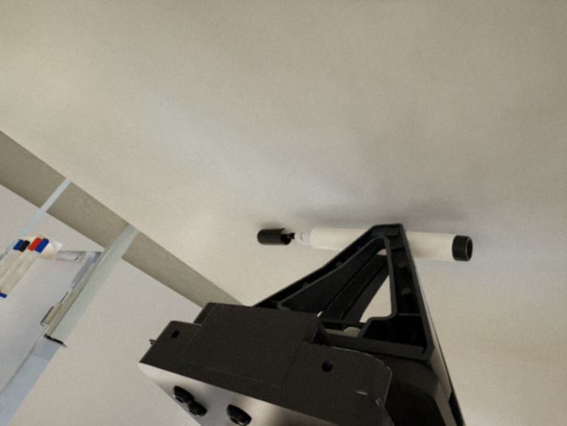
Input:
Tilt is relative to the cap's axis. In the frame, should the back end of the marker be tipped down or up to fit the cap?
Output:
up

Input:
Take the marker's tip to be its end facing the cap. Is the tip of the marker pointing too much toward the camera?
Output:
Yes

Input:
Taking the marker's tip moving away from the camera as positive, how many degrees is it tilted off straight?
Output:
-3°

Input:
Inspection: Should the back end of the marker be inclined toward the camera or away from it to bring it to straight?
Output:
The back end should be inclined 3° toward the camera.

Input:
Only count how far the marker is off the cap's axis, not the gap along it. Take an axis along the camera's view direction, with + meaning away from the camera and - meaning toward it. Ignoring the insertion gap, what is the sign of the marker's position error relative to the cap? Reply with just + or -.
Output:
-

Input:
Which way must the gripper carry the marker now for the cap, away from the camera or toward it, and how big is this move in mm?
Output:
Away from the camera, 8.3 mm.

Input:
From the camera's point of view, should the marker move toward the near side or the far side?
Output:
Toward the far side.
